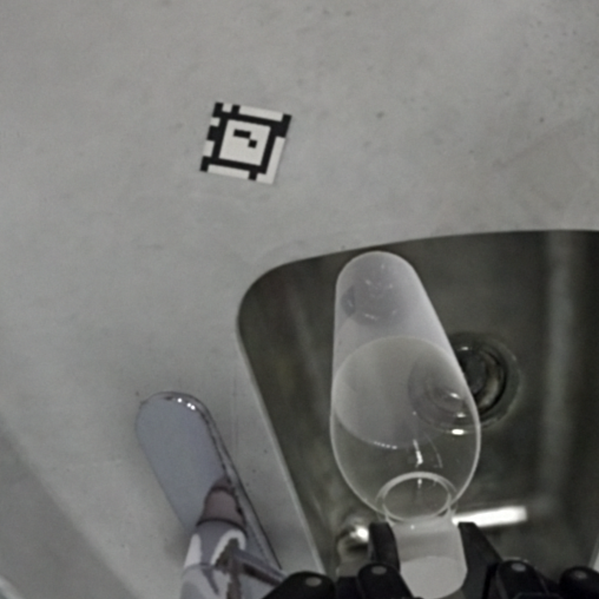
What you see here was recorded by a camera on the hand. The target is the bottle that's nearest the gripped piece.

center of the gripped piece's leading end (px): [421, 540]
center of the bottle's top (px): [417, 507]
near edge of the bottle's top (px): [412, 476]
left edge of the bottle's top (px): [376, 513]
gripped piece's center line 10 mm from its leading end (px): [424, 563]

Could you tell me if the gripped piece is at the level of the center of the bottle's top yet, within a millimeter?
no
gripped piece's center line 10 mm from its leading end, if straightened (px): [424, 561]
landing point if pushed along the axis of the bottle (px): [416, 507]

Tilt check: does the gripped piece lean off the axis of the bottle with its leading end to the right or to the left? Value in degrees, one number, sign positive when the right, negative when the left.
0

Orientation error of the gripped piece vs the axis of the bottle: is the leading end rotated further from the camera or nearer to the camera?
nearer

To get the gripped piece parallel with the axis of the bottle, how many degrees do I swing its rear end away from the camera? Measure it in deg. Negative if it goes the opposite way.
-5
